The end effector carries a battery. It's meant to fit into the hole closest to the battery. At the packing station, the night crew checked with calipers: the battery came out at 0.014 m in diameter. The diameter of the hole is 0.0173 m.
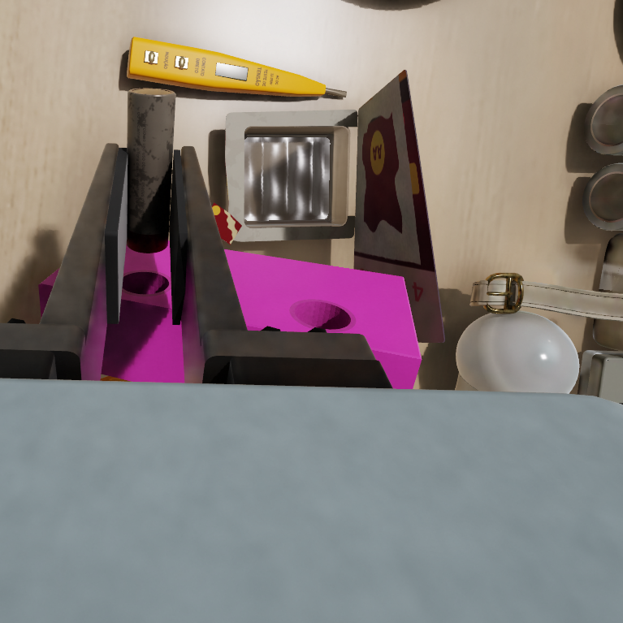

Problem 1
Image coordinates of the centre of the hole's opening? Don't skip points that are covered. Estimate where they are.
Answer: (144, 282)

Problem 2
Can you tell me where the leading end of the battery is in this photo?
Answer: (146, 248)

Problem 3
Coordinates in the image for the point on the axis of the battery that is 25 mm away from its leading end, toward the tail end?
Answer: (149, 175)

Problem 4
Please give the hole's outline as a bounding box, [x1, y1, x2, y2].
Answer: [119, 271, 168, 294]

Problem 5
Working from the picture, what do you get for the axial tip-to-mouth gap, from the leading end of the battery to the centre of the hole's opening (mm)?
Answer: 14.0

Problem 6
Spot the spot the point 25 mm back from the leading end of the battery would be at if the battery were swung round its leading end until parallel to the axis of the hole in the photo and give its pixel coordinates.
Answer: (148, 175)

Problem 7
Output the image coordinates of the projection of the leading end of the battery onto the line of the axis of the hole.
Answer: (145, 245)

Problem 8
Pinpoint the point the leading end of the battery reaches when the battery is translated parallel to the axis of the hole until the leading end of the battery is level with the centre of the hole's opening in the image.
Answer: (146, 285)

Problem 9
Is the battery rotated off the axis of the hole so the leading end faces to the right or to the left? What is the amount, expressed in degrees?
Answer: 1° left

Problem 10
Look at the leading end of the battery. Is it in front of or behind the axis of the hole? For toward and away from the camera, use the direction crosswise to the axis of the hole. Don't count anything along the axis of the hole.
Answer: in front

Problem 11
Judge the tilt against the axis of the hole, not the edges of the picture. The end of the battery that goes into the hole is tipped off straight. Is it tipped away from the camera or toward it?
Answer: away

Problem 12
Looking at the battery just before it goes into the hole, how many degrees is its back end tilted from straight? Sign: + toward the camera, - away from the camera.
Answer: +2°
